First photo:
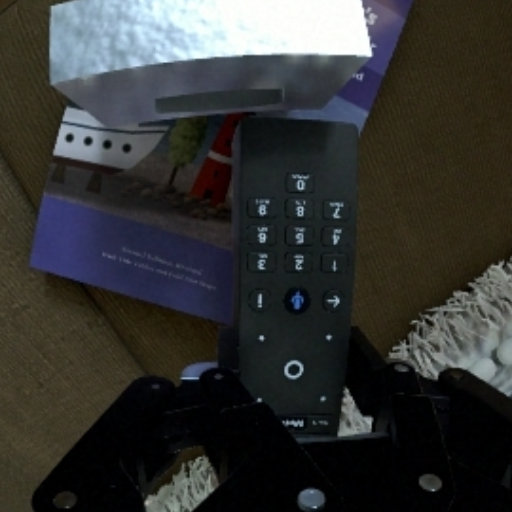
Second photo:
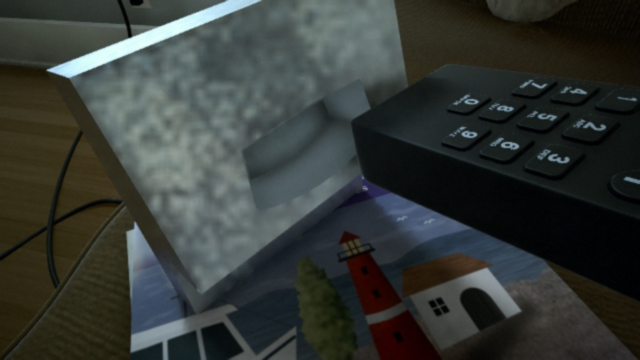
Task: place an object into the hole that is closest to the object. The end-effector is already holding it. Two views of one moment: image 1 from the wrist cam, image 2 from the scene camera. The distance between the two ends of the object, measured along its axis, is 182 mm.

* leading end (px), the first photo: (295, 122)
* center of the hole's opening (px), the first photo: (219, 101)
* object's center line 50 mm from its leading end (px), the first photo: (294, 251)
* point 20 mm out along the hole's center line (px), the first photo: (224, 152)
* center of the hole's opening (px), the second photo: (316, 145)
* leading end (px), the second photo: (404, 122)
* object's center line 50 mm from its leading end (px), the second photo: (572, 168)
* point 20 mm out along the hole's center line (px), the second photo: (366, 160)
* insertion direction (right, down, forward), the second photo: [-0.64, -0.25, 0.73]
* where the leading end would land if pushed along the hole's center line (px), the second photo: (382, 118)
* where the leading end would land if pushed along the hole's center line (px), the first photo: (292, 101)
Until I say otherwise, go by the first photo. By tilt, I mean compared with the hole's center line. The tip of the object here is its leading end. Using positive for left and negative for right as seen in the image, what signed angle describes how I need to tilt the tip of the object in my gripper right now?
5°
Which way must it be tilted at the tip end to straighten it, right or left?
left
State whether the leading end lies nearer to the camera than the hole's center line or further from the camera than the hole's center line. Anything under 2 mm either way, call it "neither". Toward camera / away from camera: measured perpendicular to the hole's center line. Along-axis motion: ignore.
further
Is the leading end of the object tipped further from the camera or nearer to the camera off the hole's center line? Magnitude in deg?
nearer, 1 degree
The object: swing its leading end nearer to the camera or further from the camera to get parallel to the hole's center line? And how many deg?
further, 1 degree
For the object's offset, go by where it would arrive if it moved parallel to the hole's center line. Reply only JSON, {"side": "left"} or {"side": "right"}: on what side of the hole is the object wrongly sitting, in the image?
{"side": "right"}
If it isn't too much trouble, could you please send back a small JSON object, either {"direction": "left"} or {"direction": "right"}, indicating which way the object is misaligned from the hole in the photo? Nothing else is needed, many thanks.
{"direction": "right"}
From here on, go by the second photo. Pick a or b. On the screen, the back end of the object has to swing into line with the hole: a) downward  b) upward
b
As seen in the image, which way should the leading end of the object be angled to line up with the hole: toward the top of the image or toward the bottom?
bottom
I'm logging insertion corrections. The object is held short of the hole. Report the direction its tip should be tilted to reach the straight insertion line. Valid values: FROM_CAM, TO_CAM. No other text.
TO_CAM
